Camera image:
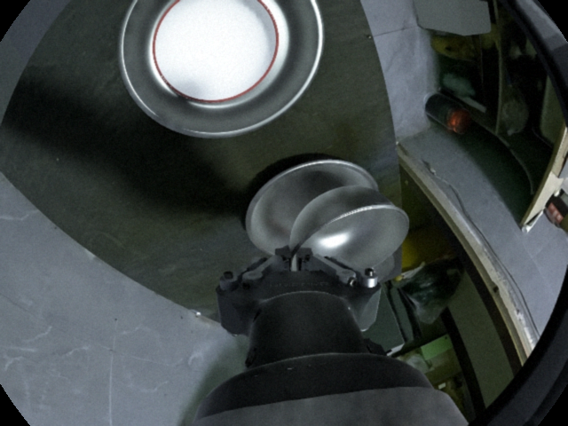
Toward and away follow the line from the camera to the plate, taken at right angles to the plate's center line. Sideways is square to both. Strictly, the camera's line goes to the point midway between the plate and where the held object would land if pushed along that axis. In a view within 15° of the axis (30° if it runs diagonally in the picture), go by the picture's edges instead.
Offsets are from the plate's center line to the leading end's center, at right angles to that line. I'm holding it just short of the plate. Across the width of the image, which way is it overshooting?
To the right.
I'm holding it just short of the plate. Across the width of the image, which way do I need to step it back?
To the left.
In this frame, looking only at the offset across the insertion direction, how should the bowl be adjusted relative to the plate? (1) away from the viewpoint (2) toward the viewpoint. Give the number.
1
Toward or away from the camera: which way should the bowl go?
Away from the camera
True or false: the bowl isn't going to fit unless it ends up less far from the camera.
False
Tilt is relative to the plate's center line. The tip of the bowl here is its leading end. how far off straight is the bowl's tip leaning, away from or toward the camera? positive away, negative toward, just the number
-3°
